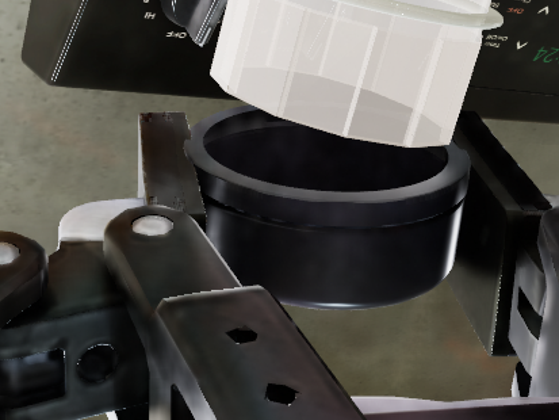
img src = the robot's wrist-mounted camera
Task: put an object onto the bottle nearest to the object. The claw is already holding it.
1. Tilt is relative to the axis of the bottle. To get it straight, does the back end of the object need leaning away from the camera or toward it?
Toward the camera
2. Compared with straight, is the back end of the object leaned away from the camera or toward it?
Away from the camera
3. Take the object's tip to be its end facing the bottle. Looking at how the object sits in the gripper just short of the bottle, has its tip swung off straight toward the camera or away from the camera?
Its tip has swung 6° toward the camera.
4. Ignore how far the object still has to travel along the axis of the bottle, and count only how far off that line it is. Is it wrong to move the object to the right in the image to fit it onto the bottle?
Yes
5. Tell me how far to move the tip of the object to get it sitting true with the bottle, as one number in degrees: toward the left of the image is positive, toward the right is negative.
-11°
